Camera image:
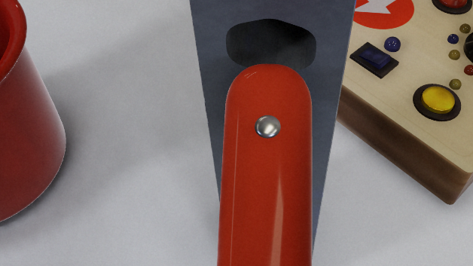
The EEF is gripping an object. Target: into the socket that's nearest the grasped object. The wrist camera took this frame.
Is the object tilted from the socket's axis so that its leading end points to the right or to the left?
Left
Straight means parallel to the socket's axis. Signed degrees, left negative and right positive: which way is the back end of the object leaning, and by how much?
+5°
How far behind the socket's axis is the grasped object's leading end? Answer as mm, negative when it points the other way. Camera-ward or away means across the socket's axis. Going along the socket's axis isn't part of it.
0
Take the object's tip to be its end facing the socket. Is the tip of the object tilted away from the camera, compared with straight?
No
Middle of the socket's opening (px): [270, 47]
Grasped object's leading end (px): [269, 67]
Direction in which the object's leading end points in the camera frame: [0.04, -0.87, 0.49]
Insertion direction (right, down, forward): [0.11, -0.77, 0.63]
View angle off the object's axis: 56 deg
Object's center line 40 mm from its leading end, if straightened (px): [246, 243]
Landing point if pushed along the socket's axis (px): [272, 46]
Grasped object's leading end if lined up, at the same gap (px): [267, 69]
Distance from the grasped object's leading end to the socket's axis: 1 mm
